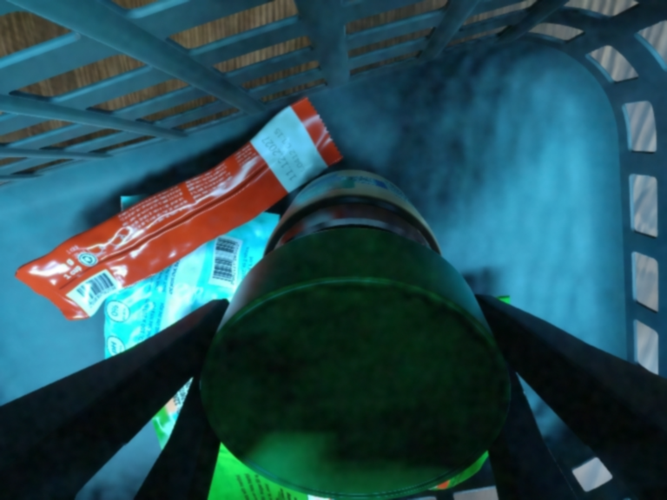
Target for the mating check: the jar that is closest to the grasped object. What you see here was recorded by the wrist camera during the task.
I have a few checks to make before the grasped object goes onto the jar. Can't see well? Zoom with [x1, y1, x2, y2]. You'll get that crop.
[90, 70, 500, 480]
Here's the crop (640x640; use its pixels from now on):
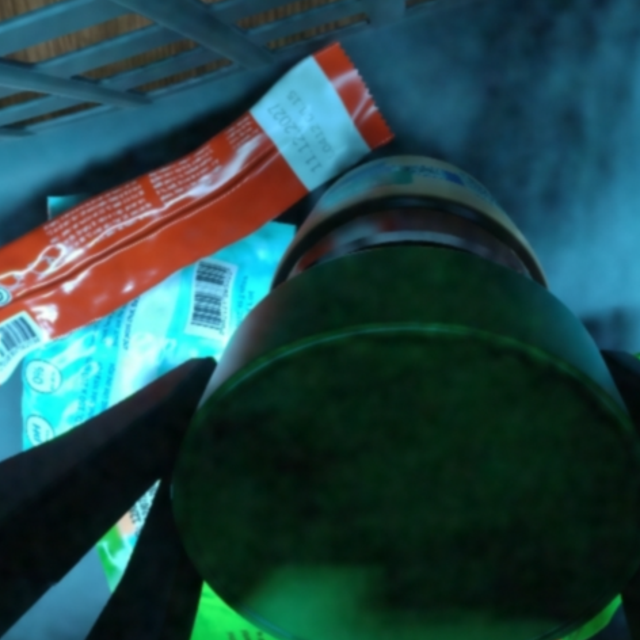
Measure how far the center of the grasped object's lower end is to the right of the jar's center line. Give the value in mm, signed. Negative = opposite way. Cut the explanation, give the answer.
-0.3
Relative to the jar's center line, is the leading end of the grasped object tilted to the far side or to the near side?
near side
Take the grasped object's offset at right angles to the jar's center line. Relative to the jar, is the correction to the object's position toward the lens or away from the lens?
Toward the lens
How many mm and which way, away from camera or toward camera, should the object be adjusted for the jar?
0.6 mm toward the camera.
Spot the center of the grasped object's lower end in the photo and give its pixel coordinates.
(408, 427)
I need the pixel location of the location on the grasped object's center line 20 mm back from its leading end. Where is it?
(408, 524)
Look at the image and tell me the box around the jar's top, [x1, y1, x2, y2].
[257, 230, 567, 508]
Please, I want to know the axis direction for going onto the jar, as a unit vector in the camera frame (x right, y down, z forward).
[0.04, -0.32, 0.95]
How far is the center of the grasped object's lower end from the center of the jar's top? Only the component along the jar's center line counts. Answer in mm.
14.6 mm
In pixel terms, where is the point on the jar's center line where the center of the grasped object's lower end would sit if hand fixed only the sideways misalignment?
(410, 423)
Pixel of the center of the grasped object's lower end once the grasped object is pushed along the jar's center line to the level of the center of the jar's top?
(408, 384)
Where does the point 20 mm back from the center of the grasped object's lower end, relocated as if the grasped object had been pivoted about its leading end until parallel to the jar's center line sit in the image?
(410, 510)
